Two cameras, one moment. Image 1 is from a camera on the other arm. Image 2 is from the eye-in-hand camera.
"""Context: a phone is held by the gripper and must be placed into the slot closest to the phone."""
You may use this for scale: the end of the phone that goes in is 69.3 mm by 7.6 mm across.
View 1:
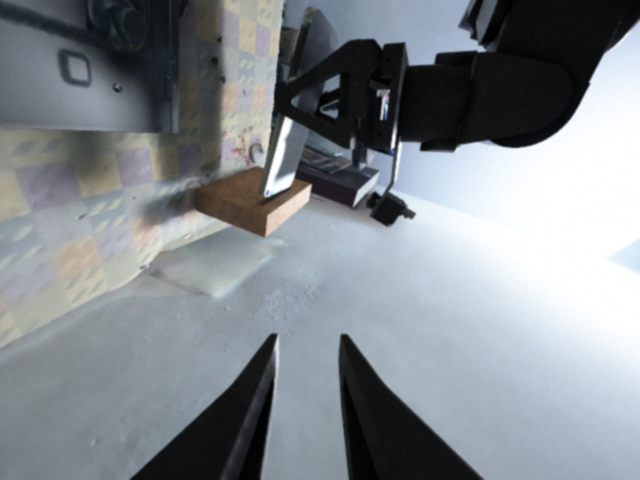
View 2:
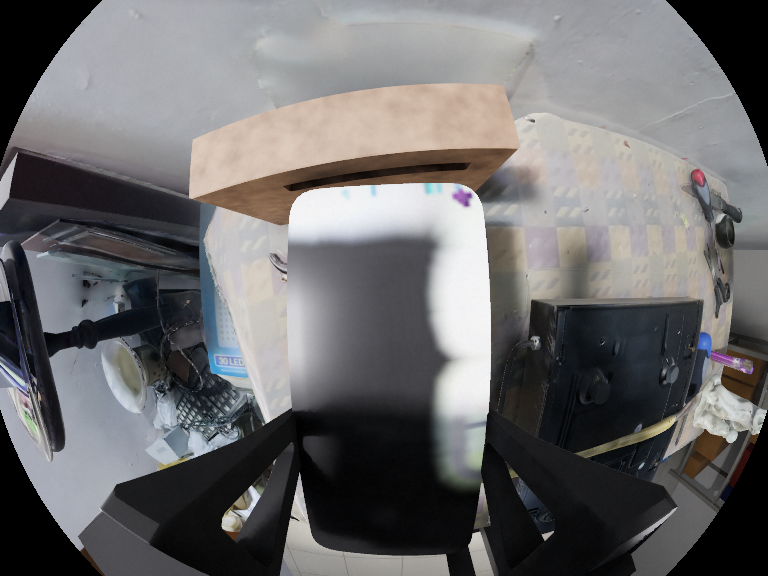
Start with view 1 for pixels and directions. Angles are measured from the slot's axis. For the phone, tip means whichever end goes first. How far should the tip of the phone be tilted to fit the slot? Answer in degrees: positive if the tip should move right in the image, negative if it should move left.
+9°

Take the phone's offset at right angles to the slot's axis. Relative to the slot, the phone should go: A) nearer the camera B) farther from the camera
B
